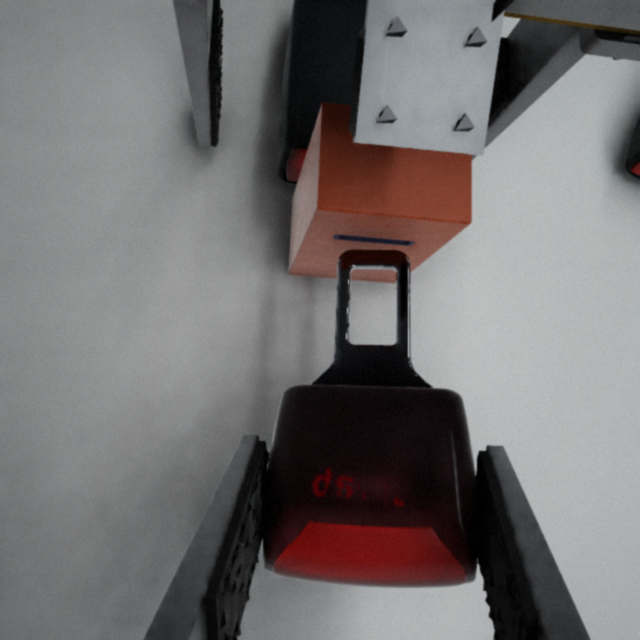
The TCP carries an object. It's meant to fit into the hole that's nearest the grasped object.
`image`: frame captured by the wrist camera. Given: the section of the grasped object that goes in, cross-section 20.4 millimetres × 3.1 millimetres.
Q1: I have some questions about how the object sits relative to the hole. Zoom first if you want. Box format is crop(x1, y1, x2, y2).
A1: crop(210, 140, 540, 470)
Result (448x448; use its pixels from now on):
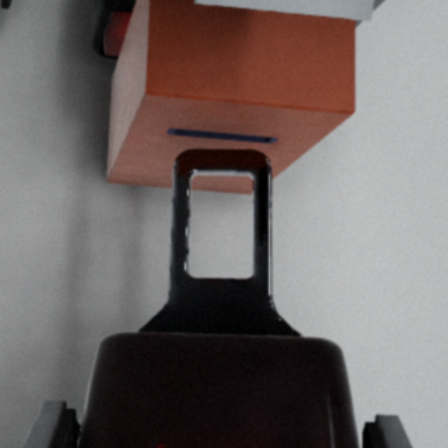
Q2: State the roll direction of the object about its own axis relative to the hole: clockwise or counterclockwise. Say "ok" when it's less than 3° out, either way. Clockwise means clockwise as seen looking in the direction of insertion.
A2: counterclockwise
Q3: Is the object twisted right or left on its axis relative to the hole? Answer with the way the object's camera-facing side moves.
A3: left
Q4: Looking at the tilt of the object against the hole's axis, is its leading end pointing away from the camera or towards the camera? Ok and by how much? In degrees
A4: away, 9.5°
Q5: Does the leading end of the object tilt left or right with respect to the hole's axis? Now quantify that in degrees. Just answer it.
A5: left, 0.6°
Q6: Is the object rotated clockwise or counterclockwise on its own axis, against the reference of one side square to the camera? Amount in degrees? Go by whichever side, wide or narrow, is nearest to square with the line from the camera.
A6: clockwise, 0.6°
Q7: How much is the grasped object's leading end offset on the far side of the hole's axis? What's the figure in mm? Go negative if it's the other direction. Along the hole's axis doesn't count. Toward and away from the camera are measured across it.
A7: -4.8
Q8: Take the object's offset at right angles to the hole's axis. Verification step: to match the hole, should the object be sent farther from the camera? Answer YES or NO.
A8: YES
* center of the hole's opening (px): (222, 136)
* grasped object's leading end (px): (222, 150)
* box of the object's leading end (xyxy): [178, 147, 266, 154]
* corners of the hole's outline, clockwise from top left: (175, 128), (273, 137), (267, 143), (172, 134)
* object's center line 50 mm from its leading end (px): (218, 389)
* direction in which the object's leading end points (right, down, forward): [0.05, -0.94, 0.33]
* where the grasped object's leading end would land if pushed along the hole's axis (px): (223, 129)
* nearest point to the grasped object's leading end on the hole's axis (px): (221, 157)
